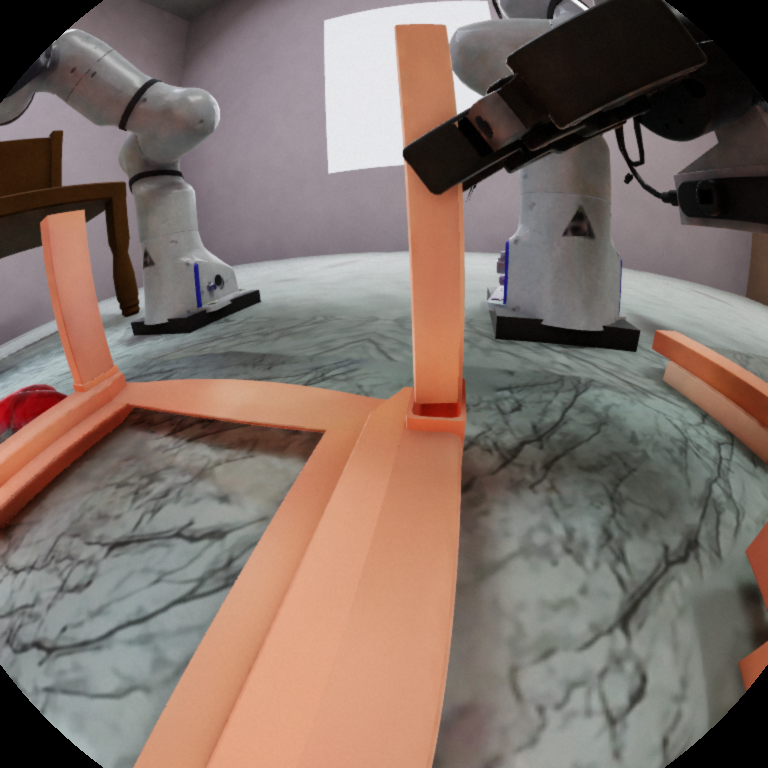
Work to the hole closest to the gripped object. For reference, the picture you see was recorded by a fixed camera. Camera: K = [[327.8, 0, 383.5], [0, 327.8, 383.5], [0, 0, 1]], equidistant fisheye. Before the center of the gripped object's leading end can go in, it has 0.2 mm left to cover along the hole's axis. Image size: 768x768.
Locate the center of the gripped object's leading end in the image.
(435, 384)
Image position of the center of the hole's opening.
(438, 395)
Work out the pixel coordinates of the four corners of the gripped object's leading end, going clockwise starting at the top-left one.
(413, 369), (451, 368), (461, 402), (414, 403)
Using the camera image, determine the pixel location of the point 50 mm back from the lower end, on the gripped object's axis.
(434, 275)
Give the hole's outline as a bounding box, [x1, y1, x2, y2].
[410, 376, 461, 418]
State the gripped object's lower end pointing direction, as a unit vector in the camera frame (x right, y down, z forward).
[0.06, 0.90, 0.43]
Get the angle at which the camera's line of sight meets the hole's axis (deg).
62°
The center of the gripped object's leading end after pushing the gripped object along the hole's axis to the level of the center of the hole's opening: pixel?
(435, 384)
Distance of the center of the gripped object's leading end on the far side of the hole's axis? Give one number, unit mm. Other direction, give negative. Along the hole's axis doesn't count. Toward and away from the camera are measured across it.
10
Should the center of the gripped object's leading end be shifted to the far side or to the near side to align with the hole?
near side
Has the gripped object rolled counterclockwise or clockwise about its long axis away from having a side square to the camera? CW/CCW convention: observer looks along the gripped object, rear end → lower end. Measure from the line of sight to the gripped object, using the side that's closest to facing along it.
counterclockwise
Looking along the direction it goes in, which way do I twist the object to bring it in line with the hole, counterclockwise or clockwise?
Twist it 8° clockwise.
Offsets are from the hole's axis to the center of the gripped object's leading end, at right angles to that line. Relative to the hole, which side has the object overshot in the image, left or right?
Left
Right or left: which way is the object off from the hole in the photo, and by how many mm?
Left, 2 mm
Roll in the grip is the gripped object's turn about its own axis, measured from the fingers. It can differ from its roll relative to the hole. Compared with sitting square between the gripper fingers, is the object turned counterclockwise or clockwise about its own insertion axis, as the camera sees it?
Counterclockwise
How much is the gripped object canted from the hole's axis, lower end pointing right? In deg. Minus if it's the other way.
1
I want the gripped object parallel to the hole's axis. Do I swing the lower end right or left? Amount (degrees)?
left, 1°
